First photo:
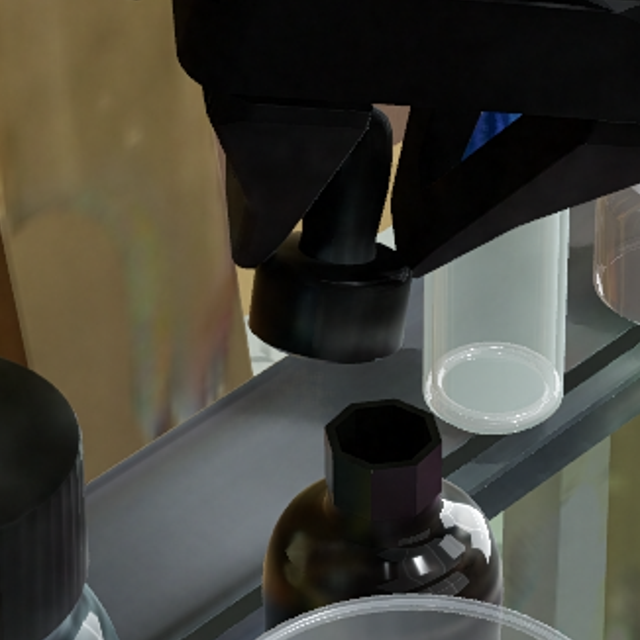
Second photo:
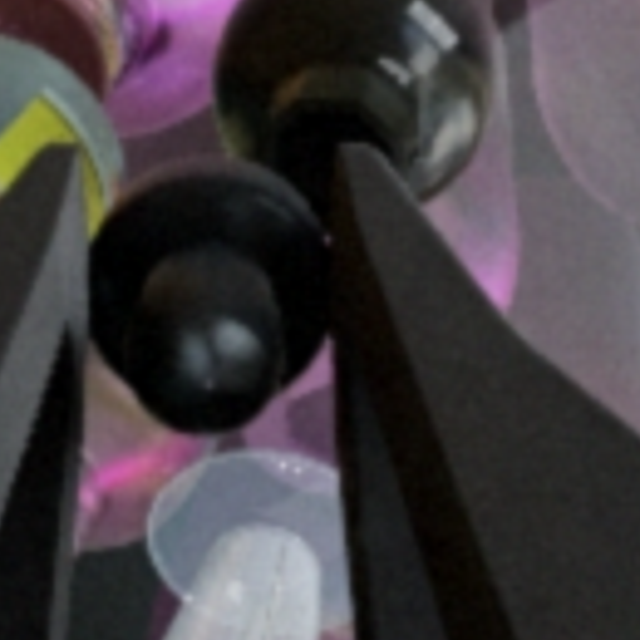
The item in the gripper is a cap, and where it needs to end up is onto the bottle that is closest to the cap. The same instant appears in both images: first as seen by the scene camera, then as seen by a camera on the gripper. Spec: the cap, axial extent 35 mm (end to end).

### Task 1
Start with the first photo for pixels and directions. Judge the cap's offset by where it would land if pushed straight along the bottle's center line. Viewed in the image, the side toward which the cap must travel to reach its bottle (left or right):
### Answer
Right
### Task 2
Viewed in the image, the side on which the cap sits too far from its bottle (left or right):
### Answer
Left
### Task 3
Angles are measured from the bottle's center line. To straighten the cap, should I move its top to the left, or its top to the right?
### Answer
Top to the left
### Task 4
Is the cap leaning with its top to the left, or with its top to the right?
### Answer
Top to the right
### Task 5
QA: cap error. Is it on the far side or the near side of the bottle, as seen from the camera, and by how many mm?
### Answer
Near side, 3.6 mm
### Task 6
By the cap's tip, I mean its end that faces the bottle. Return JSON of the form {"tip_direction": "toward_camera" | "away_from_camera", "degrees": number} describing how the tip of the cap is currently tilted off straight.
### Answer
{"tip_direction": "toward_camera", "degrees": 16}
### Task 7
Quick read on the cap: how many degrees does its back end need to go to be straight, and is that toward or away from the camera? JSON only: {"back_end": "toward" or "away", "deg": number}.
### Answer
{"back_end": "toward", "deg": 16}
